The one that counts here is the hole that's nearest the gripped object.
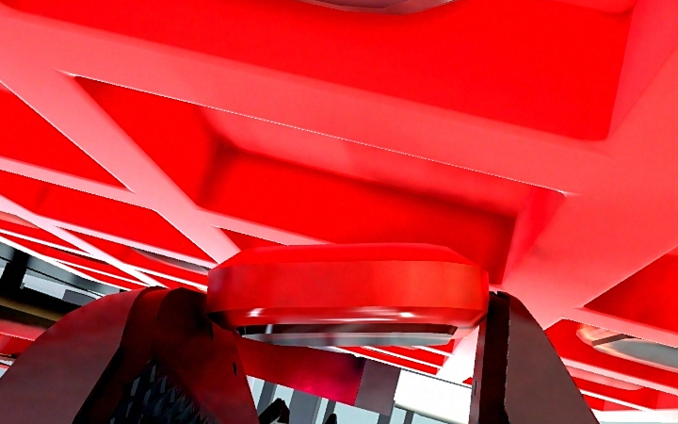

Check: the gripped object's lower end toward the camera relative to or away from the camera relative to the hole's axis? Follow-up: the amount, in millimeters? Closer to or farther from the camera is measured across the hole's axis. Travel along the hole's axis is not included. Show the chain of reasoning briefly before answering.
Leading end at (352, 266), hole at (330, 204)
Gap along the axis ≈ 7.1 mm
Pushed straight in, it lands at (366, 215)
Its miss has a component of 0.7 px away from the camera
Scale that way ≈ 1.82 px/mm
Offset = 0.7 / 1.82 = 0.4 mm
Answer: 0.4 mm away
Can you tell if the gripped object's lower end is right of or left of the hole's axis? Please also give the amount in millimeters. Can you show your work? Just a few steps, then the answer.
Leading end at (352, 266), hole at (330, 204)
Gap along the axis ≈ 7.1 mm
Pushed straight in, it lands at (366, 215)
Its miss has a component of 37.8 px right
Scale that way ≈ 7.58 px/mm
Offset = 37.8 / 7.58 = 5.0 mm
Answer: 5.0 mm right
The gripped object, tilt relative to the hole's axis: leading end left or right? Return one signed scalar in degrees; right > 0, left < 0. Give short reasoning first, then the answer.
Leading end at (352, 266)
10 mm back along its center line: (353, 344)
If it were straight, that would be at (331, 341)
The difference has a component of 21.4 px right
At about 7.91 px/mm, that's 21.4 / 7.91 = 2.7 mm
Its tail end leans asin(2.7 / 10) = 16° that way, so its leading end points left
Answer: -16
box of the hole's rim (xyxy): [67, 76, 578, 287]
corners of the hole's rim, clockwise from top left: (67, 76), (578, 193), (500, 287), (197, 210)
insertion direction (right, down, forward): [0.27, -0.93, 0.24]
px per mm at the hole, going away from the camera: 1.8
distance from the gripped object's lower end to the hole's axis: 5.0 mm
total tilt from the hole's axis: 16 deg
